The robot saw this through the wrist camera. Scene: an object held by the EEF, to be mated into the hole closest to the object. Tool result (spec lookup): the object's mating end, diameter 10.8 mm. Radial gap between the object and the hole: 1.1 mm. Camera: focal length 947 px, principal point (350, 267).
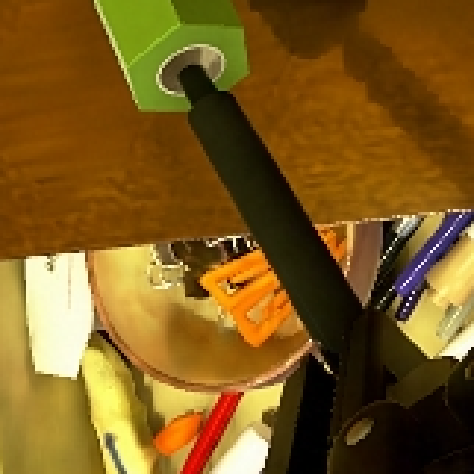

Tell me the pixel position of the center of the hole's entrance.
(191, 70)

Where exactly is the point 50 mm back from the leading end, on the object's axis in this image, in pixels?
(306, 269)

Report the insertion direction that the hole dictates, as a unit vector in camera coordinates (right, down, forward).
[-0.41, -0.82, 0.40]

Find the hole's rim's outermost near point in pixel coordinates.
(182, 51)

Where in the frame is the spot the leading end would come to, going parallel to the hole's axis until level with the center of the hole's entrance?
(189, 71)

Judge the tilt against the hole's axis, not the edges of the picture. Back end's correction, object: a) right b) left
b

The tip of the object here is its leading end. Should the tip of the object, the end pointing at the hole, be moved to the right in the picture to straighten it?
Yes

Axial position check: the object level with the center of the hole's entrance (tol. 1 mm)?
yes

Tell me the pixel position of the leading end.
(190, 73)

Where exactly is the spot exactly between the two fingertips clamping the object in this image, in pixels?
(370, 381)
